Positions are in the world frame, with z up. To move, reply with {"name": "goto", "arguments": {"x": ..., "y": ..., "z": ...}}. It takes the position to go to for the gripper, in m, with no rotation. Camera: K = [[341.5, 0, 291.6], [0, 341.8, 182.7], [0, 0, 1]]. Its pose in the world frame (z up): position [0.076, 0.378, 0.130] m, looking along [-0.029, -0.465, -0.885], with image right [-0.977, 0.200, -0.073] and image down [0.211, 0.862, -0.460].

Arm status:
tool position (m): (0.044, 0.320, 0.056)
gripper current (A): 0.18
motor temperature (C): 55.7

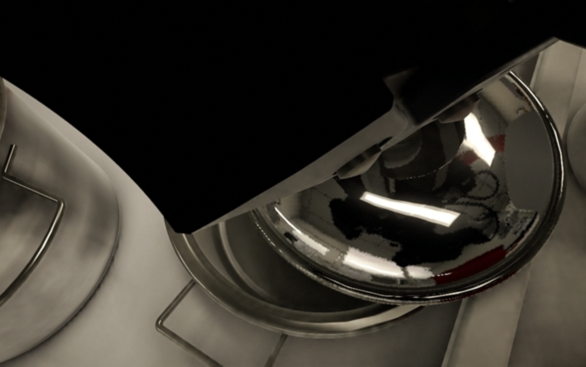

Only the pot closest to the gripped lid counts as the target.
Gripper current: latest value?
0.18 A
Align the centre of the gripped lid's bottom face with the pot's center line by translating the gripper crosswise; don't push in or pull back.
{"name": "goto", "arguments": {"x": 0.066, "y": 0.320, "z": 0.056}}
